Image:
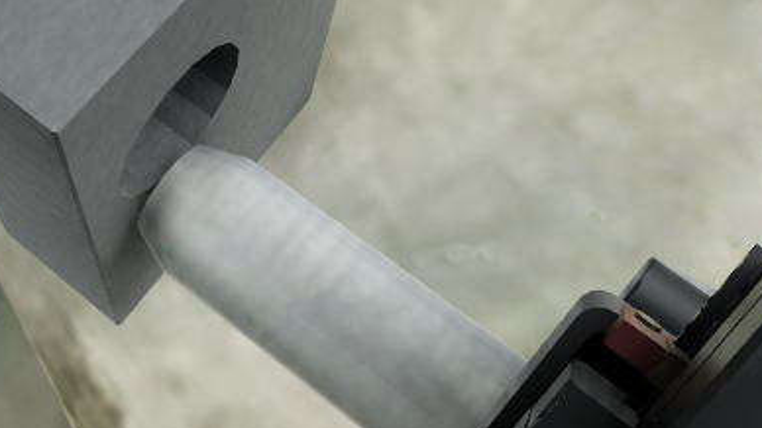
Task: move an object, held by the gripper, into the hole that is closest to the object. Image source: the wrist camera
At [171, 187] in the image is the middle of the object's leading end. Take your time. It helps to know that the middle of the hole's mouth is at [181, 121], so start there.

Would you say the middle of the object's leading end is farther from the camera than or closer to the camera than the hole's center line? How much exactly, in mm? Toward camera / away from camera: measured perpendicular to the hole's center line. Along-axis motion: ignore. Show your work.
Leading end at [171, 187], hole at [181, 121]
Gap along the axis ≈ 1.2 mm
Pushed straight in, it lands at [165, 183]
Its miss has a component of 24.7 px farther from the camera
Scale that way ≈ 1.6 px/mm
Offset = 24.7 / 1.6 = 15.4 mm
So: Farther, 15.4 mm
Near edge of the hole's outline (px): [160, 101]
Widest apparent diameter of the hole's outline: 188 px
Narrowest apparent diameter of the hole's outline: 52 px
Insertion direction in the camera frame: [-0.78, -0.57, 0.27]
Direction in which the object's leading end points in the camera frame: [-0.78, -0.57, 0.27]
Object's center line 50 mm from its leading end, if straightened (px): [419, 377]
